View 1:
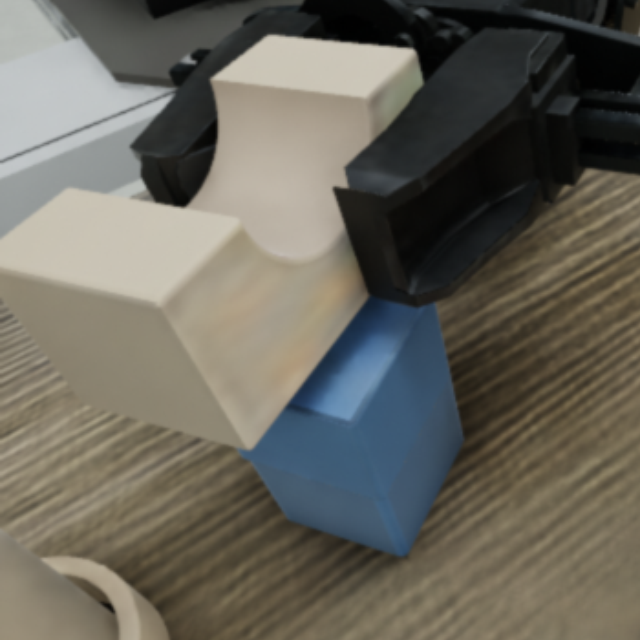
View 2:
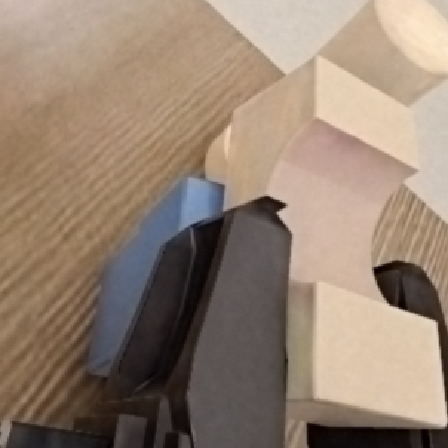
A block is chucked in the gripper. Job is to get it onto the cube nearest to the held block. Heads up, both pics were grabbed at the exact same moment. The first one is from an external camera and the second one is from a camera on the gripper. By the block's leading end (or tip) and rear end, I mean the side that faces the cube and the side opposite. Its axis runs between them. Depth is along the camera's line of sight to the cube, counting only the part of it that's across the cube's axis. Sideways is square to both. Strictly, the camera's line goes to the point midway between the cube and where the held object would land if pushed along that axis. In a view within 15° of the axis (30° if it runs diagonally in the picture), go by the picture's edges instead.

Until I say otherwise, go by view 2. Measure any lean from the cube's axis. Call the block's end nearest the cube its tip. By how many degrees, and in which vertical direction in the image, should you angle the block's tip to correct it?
9° down

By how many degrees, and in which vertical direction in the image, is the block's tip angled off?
9° up

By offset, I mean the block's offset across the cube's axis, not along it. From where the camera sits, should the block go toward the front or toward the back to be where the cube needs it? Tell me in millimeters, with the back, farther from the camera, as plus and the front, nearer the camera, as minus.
-2.1 mm

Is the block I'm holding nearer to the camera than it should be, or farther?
It's farther than it should be.

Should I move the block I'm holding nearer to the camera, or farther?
I should move it nearer.

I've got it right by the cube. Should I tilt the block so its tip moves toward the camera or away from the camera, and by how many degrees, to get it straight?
Tip away from the camera, 2°

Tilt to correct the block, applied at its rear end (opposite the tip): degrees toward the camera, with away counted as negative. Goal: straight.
2°

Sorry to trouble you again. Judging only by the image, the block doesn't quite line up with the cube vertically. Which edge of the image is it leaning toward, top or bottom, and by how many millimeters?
Bottom, 5.5 mm
